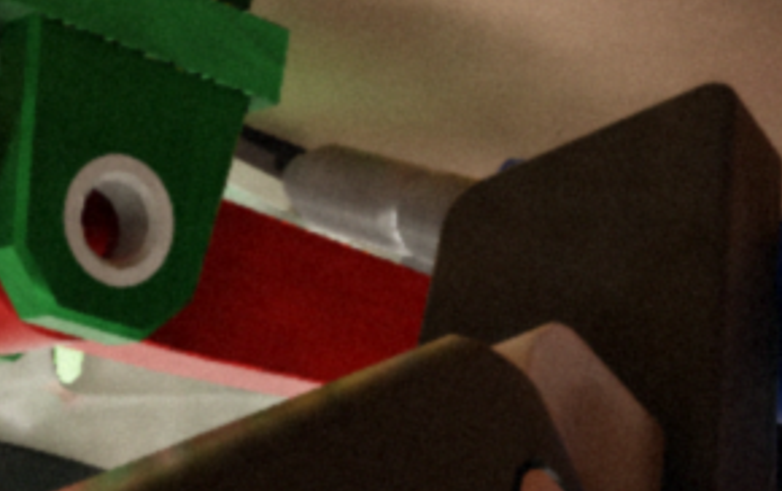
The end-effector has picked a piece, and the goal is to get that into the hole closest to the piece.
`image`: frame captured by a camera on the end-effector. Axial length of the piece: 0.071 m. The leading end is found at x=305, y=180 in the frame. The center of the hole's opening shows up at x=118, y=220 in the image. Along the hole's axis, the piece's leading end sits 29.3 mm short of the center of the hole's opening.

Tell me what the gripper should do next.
Swing the piece's back end 14.2° up in the image and 11.9° away from the camera, pivoting on its leading end. Move the piece 2.3 mm away from the camera. Then guide it straight in.
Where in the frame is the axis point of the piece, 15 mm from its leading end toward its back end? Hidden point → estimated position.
x=404, y=207
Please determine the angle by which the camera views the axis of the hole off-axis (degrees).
36.0°
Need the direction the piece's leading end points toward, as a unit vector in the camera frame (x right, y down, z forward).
[-0.59, -0.04, 0.81]
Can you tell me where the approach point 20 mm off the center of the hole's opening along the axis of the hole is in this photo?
x=255, y=189
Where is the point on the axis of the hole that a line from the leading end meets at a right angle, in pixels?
x=325, y=174
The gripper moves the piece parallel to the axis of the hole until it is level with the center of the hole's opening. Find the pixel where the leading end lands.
x=98, y=226
